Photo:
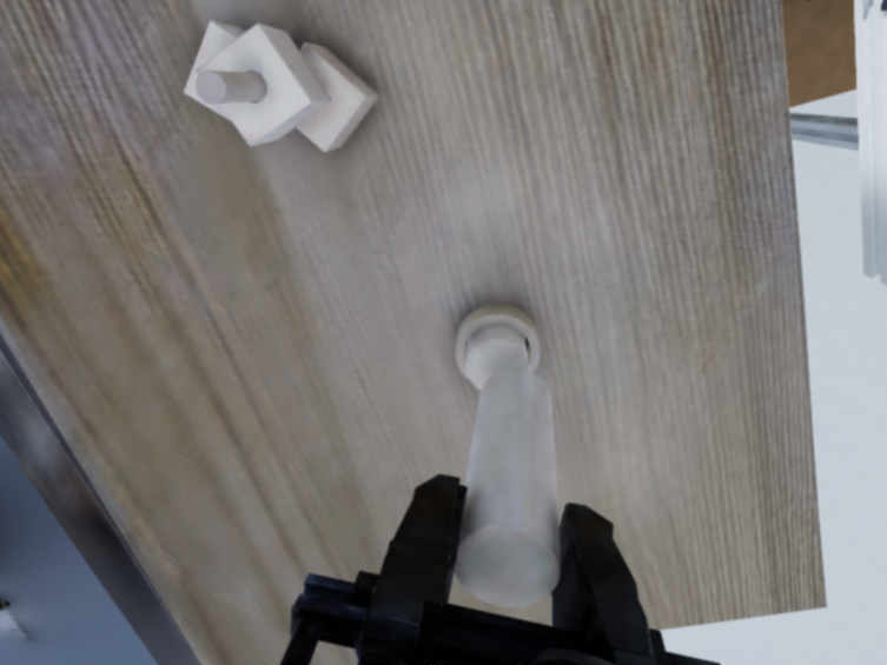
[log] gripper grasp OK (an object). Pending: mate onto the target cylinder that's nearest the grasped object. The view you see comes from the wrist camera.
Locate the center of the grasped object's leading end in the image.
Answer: (515, 399)
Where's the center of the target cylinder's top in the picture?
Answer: (496, 367)
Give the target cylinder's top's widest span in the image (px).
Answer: 64
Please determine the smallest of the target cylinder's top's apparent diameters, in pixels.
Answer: 56
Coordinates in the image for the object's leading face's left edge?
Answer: (480, 399)
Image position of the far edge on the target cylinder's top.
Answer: (498, 395)
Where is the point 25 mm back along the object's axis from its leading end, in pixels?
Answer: (513, 433)
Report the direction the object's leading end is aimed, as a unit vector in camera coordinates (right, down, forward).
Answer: [0.15, -0.37, 0.92]
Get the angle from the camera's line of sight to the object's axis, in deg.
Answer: 30.5
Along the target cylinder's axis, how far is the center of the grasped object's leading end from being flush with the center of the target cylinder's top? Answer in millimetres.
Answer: 24.3 mm
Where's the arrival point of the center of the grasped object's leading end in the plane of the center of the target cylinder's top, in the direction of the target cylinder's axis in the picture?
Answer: (513, 372)
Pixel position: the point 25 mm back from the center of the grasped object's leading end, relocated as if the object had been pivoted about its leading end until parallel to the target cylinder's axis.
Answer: (518, 433)
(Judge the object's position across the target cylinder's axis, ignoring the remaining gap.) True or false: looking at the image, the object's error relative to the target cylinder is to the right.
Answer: True
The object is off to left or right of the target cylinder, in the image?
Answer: Right
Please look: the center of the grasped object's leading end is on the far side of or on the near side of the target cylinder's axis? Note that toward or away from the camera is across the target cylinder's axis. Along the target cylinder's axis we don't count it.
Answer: far side
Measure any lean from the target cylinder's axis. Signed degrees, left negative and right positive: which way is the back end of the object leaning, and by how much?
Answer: -4.0°
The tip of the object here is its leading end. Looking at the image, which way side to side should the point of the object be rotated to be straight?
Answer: Left
